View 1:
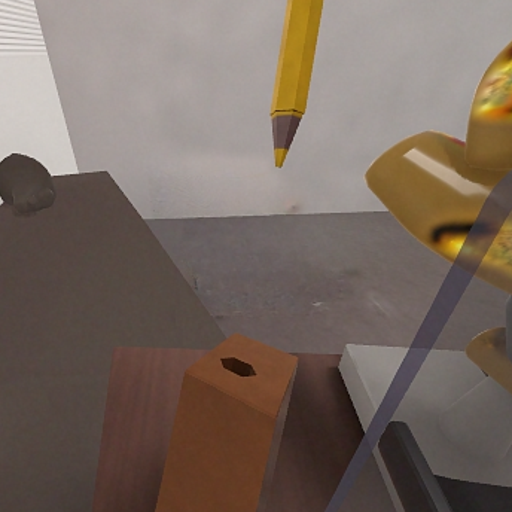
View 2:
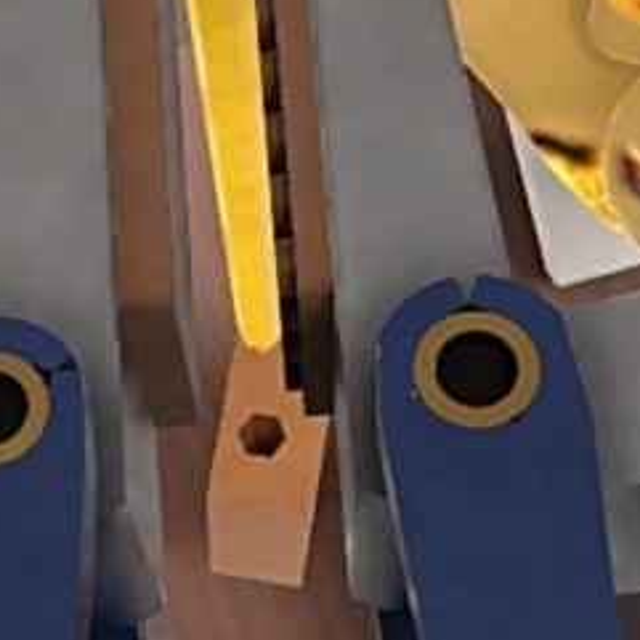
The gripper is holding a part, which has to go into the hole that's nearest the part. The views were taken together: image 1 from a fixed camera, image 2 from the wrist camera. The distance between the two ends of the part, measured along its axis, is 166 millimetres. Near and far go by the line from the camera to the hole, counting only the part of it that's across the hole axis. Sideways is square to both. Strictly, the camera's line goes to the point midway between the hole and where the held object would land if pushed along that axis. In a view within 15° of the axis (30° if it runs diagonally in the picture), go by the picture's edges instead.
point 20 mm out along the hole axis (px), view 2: [263, 396]
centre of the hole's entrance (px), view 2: [262, 435]
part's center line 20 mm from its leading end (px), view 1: [292, 77]
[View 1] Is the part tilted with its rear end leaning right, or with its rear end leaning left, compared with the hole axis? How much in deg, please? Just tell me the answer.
3° left
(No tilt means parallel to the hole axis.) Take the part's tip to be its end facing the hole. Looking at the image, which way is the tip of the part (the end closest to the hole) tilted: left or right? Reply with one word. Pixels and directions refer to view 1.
right
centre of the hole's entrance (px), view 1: [237, 366]
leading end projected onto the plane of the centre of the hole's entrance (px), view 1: [234, 371]
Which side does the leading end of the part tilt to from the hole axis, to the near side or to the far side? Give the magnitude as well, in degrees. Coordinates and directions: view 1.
6° to the far side
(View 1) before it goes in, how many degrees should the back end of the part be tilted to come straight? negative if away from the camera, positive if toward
-6°
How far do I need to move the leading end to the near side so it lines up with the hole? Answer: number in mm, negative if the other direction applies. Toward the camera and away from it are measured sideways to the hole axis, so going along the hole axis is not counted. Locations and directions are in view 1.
-3.3
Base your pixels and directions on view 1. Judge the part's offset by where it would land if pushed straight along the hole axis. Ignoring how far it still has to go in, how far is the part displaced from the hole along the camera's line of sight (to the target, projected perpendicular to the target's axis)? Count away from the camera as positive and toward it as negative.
-3.3 mm
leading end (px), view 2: [264, 349]
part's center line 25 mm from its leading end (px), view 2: [258, 300]
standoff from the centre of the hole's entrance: 49.4 mm
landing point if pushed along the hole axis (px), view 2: [259, 452]
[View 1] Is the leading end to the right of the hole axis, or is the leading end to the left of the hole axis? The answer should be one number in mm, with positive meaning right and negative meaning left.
-0.5
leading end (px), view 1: [278, 167]
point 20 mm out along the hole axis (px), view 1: [254, 287]
